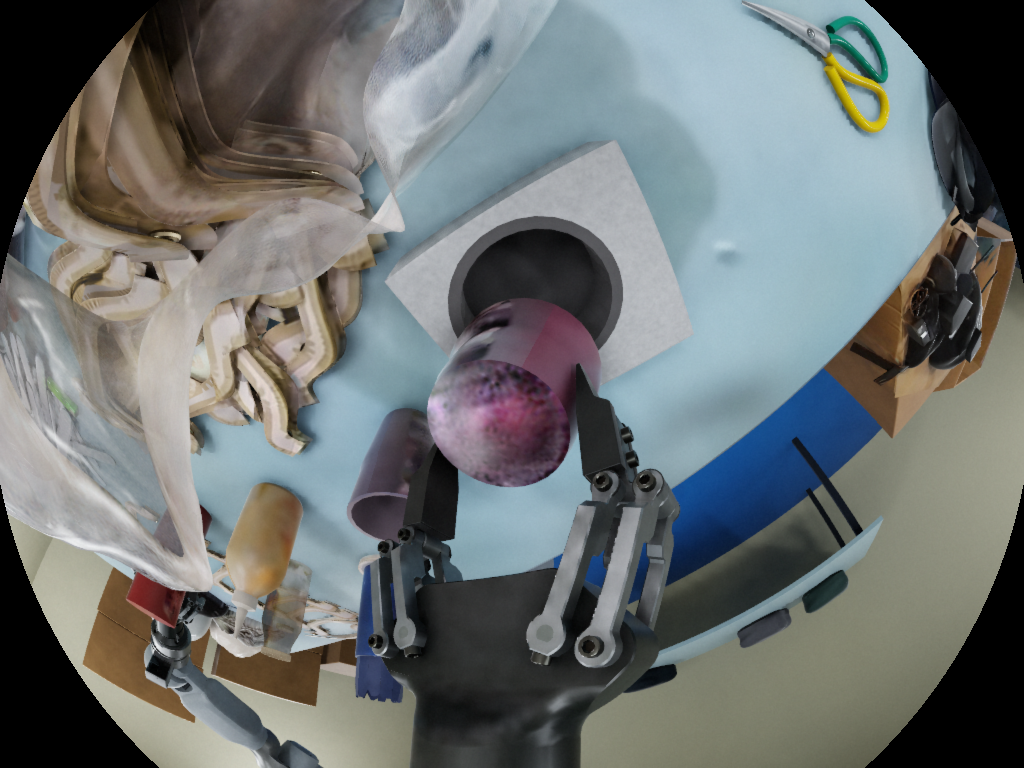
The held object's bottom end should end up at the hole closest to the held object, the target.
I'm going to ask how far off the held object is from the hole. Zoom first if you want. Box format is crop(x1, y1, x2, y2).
crop(330, 180, 740, 590)
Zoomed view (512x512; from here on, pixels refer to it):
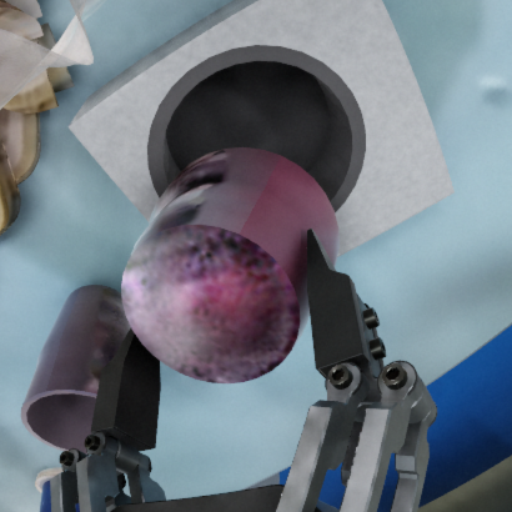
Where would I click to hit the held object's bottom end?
[245, 239]
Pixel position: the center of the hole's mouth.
[260, 156]
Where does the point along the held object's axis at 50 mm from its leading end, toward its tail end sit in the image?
[215, 295]
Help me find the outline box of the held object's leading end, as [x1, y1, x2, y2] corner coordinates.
[158, 147, 338, 318]
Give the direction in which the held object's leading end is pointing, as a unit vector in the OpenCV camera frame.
[0.25, -0.42, 0.87]
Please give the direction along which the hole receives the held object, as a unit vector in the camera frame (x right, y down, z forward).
[-0.09, -0.58, 0.81]
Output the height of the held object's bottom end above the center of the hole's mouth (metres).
0.0159 m
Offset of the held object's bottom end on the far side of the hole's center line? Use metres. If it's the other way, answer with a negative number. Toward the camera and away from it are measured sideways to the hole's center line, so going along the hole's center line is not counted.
+0.0294
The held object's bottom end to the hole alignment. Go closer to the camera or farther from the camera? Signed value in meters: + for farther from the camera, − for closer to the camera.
-0.0294
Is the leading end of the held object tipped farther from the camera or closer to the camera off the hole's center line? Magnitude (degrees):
Farther, 15°
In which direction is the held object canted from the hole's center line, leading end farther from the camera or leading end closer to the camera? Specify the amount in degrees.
Farther, 15°
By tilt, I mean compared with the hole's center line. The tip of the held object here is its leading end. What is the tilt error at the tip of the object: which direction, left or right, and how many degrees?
Right, 16°
